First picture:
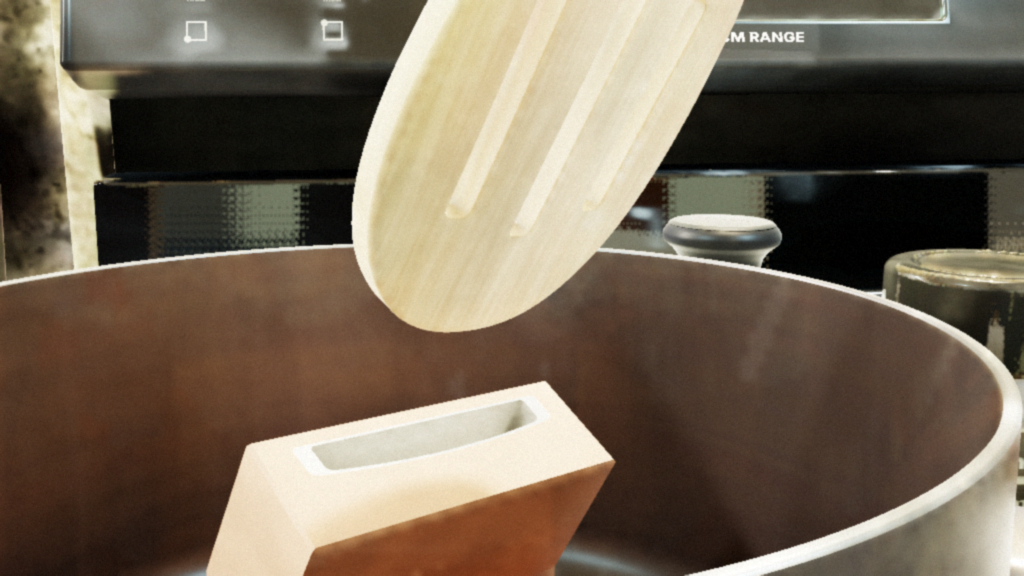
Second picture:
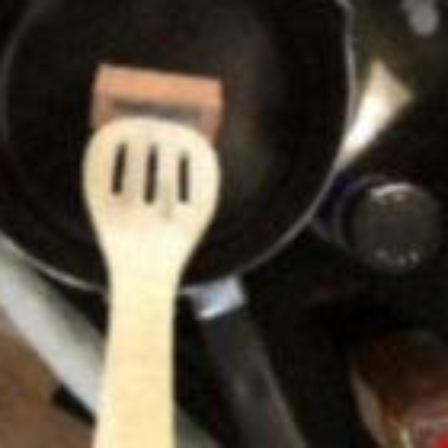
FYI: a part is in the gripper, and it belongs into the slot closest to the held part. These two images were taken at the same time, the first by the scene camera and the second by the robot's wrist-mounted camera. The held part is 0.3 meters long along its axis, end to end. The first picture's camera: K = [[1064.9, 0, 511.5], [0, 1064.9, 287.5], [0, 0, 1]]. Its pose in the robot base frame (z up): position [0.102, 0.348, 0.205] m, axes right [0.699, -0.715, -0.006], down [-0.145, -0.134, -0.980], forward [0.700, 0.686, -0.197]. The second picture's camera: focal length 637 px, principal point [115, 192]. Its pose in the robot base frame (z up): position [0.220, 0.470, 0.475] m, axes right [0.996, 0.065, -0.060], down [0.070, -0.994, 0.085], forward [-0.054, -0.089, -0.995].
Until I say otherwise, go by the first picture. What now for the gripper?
Shift the part 3.8 mm right and 2.8 mm closer to the camera. Then slide it straight in.
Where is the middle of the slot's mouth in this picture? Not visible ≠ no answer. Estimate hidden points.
[435, 435]
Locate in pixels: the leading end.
[460, 323]
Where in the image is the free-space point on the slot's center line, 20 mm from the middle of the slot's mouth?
[473, 350]
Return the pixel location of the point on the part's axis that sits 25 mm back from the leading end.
[514, 202]
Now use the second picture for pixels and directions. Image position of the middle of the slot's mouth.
[156, 111]
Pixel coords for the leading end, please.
[155, 123]
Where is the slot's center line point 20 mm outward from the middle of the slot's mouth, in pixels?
[154, 130]
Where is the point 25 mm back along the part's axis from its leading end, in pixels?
[153, 150]
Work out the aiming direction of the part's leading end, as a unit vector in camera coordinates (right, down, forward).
[0.08, -0.58, 0.81]
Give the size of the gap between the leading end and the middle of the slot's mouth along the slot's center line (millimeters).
22.0
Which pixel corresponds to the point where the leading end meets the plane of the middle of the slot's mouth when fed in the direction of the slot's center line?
[156, 102]
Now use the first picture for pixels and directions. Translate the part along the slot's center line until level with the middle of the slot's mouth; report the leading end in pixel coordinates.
[420, 417]
